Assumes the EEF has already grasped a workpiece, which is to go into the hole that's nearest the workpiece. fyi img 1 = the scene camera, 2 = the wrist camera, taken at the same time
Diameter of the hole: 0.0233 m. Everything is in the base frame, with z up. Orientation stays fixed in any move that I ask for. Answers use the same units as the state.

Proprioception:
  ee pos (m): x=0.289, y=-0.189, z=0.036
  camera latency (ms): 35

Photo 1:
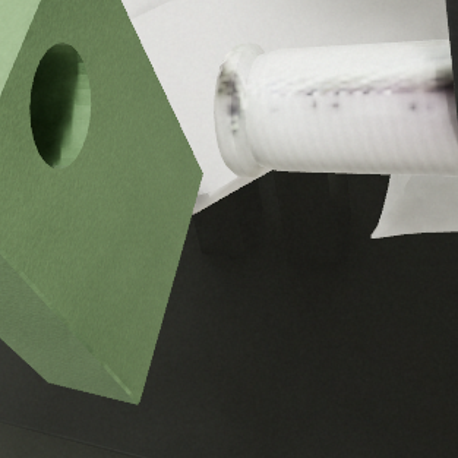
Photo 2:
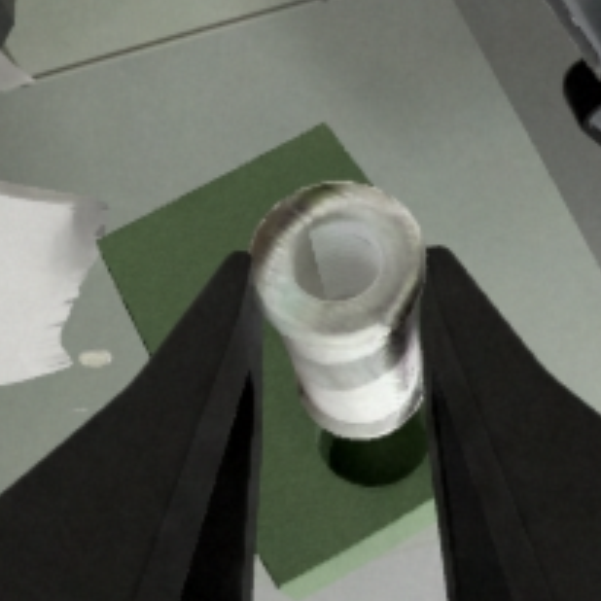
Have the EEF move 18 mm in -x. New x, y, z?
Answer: x=0.271, y=-0.189, z=0.036
